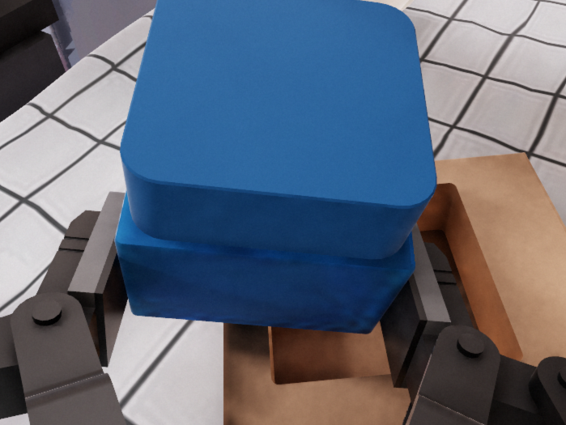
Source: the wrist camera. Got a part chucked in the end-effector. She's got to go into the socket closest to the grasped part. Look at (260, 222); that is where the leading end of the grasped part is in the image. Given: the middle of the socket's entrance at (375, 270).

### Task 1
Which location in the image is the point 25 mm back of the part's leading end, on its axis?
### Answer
(270, 170)

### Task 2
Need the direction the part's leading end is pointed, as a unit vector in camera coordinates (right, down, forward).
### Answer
[-0.13, 0.55, 0.82]

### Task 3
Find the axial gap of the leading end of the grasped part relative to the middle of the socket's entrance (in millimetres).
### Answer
12 mm

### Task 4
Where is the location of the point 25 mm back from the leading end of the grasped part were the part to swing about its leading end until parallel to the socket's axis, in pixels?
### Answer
(252, 158)

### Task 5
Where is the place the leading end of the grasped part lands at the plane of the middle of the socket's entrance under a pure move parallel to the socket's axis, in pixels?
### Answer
(263, 247)

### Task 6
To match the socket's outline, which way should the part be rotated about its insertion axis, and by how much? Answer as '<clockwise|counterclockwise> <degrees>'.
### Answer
counterclockwise 6

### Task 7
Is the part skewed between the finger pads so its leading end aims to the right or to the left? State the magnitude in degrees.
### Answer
0°

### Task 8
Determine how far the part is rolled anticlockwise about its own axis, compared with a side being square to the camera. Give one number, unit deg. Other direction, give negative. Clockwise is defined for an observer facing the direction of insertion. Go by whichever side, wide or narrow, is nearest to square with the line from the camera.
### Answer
5

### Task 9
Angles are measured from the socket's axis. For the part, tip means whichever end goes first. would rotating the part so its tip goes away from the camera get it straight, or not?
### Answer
no

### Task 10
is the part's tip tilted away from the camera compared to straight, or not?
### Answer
yes

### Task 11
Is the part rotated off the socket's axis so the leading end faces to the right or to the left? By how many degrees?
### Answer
Left, 11°

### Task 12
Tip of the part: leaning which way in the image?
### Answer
Left

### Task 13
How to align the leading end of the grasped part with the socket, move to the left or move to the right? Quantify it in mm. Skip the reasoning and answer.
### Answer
Right, 33 mm

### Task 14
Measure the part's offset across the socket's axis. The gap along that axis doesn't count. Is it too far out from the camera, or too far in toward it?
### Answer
Too far out from the camera, 9 mm.

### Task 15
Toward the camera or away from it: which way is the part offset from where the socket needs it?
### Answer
Away
